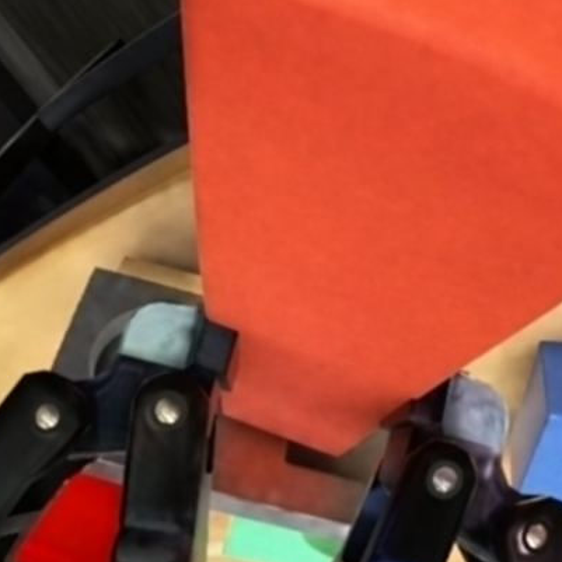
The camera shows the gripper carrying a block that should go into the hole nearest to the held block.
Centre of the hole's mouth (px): (356,418)
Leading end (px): (301,377)
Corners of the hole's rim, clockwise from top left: (308,346), (420,378), (404,492), (282,462)
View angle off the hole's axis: 26°
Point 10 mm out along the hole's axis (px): (365,406)
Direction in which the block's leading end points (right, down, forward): [-0.11, 0.24, 0.97]
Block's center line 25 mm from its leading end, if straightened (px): (321,339)
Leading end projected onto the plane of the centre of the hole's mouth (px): (298,384)
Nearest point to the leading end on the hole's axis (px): (361,412)

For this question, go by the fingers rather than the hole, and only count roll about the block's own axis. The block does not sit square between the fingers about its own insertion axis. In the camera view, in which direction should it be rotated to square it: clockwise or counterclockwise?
Counterclockwise

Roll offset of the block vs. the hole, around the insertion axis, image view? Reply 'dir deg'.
cw 6

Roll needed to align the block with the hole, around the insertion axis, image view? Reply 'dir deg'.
ccw 6

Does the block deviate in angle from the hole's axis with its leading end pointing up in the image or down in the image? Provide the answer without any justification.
Up

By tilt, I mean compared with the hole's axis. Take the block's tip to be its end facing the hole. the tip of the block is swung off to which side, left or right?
right

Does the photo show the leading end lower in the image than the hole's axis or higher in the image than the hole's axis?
Higher

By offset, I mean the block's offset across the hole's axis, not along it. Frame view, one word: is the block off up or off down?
up
